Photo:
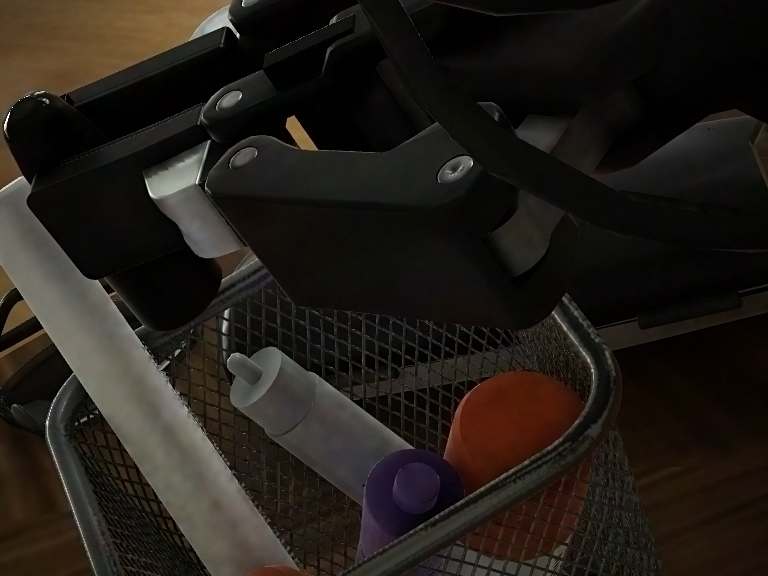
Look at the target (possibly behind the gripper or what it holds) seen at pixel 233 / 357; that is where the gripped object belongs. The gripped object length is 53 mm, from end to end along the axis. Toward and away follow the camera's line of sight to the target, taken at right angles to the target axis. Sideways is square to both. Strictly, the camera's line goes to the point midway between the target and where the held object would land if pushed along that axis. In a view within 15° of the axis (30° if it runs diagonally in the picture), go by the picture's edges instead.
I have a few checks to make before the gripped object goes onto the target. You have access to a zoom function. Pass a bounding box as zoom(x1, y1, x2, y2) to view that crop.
zoom(80, 230, 280, 430)
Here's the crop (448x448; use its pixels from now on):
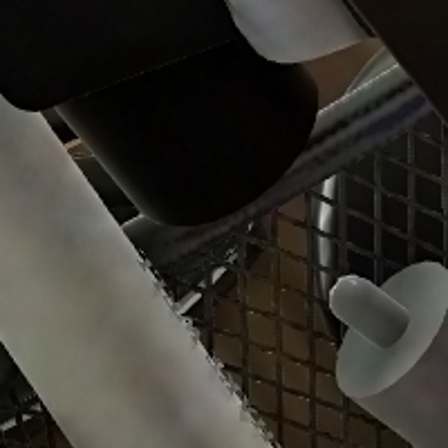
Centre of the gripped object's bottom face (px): (225, 141)
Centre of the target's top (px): (343, 284)
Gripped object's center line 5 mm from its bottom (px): (194, 104)
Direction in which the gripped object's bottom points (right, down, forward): [0.47, 0.62, 0.63]
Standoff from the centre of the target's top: 23 mm
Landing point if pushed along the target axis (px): (344, 329)
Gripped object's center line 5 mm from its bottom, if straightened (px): (199, 99)
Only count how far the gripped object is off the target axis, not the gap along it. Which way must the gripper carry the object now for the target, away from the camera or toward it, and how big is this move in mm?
Away from the camera, 6 mm.
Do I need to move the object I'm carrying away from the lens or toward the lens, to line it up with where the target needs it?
I need to move it away from the lens.
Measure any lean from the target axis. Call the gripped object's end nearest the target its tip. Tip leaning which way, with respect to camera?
Away from the camera.
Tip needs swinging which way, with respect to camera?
Toward the camera.
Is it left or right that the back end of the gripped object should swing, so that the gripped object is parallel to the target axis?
Right
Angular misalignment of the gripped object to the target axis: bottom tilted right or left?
Right
